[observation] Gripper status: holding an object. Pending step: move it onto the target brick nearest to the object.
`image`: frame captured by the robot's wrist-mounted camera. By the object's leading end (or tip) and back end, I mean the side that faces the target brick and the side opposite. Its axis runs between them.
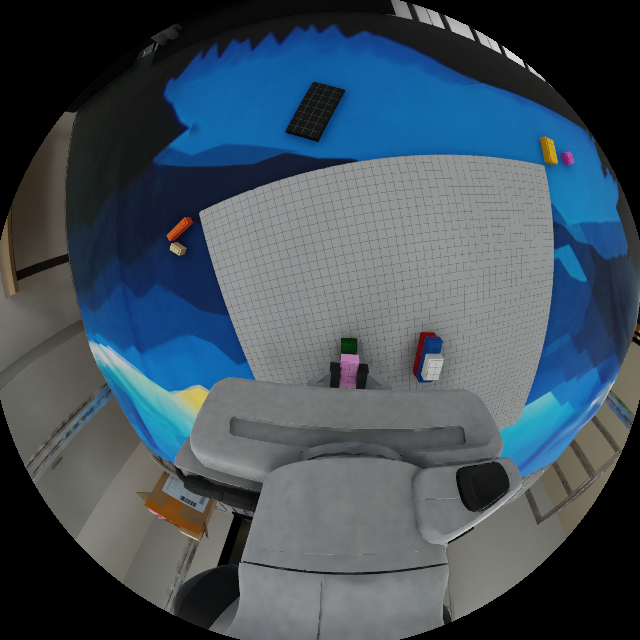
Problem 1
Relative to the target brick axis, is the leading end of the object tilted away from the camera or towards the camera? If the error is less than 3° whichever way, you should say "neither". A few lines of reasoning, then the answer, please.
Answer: Leading end at (348, 367)
10 mm back along its center line: (348, 375)
If it were straight, that would be at (348, 373)
The difference has a component of 1.3 px away from the camera
At about 0.9 px/mm, that's 1.3 / 0.9 = 1.4 mm
Its back end leans asin(1.4 / 10) = 8° that way, so its leading end points towards the camera
Answer: Towards

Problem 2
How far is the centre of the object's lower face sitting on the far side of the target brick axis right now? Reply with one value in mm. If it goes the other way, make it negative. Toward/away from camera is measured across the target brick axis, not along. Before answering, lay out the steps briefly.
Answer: Leading end at (348, 367), target brick at (348, 358)
Gap along the axis ≈ 12.9 mm
Pushed straight on, it lands at (348, 359)
Its miss has a component of 1.9 px away from the camera
Scale that way ≈ 0.87 px/mm
Offset = 1.9 / 0.87 = 2.2 mm
Answer: 2.2

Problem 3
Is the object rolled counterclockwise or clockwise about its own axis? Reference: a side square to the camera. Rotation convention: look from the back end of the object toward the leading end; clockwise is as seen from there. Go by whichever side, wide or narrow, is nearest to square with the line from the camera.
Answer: Clockwise

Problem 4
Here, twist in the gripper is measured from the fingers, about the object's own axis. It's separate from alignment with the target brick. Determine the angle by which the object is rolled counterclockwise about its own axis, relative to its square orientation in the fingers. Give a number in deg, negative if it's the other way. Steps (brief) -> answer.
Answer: Across its leading end, its midline runs from (339, 366) to (356, 368)
Square in the fingers, that would run from (339, 367) to (356, 367)
So it's rolled about 1° clockwise
Answer: -1

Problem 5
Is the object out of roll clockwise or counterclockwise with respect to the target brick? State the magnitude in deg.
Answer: Clockwise, 3°
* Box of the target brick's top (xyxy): [340, 344, 356, 370]
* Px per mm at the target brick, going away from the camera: 0.9
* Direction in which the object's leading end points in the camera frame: [0.10, -0.51, 0.85]
